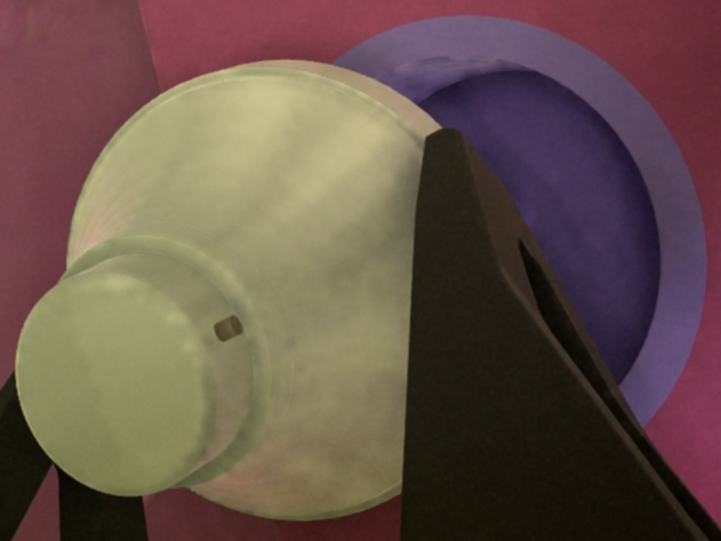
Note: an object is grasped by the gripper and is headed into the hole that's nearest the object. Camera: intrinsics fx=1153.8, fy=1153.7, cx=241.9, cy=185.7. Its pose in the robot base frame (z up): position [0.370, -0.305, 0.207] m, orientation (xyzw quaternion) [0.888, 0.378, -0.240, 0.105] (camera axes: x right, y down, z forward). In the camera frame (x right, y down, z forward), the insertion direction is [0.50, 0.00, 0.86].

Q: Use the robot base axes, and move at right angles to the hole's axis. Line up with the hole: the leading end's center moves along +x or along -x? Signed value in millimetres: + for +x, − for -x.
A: 6.1
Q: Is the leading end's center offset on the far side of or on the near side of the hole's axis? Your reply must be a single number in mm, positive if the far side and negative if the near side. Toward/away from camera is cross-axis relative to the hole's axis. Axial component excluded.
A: 11.5
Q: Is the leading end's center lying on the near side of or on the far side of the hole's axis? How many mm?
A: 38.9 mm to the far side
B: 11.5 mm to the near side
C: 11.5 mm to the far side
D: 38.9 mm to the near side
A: C
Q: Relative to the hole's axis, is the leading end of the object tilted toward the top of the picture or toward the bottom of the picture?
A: Up
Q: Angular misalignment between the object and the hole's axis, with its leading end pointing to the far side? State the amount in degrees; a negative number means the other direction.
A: 5
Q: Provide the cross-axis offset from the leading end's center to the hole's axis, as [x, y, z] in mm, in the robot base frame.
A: [6.1, 9.8, 0.0]
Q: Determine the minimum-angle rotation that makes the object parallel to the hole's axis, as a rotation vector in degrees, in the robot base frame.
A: [0, -10, 0]
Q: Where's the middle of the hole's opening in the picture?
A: (451, 255)
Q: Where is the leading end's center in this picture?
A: (287, 284)
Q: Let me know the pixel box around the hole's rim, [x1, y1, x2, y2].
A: [276, 56, 659, 456]
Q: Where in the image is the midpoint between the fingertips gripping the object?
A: (254, 264)
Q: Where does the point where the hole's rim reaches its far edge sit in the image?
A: (278, 284)
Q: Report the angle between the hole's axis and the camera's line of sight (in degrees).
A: 20
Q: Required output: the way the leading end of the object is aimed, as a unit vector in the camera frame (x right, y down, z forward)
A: [0.40, -0.13, 0.91]
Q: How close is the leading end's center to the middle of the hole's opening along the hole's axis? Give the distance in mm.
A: 31.0 mm
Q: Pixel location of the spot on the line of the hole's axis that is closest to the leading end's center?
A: (366, 269)
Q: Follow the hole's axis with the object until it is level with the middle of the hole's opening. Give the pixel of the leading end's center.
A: (381, 269)
